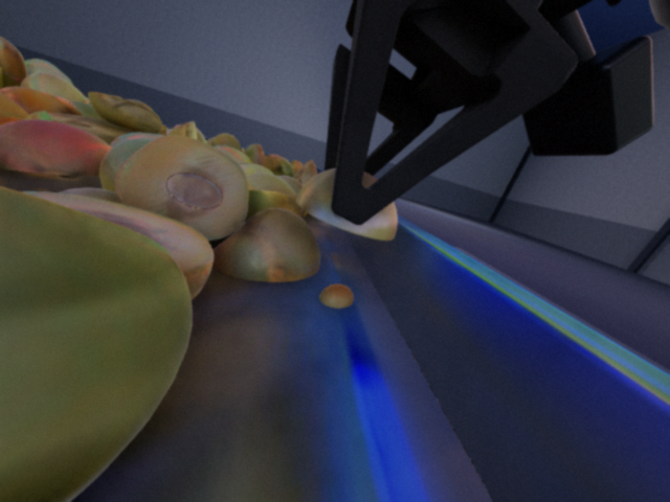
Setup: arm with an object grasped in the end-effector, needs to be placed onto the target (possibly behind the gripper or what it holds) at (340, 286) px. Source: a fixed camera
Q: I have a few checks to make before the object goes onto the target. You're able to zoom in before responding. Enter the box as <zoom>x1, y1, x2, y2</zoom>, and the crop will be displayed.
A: <zoom>270, 160, 450, 340</zoom>
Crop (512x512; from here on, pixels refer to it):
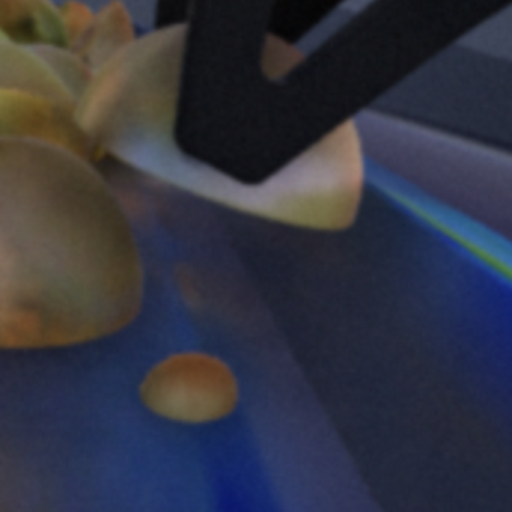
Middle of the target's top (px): (200, 361)
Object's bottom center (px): (213, 167)
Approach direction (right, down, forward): [-0.26, 0.90, 0.35]
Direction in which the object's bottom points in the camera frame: [-0.34, 0.88, 0.33]
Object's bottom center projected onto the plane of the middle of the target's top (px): (161, 344)
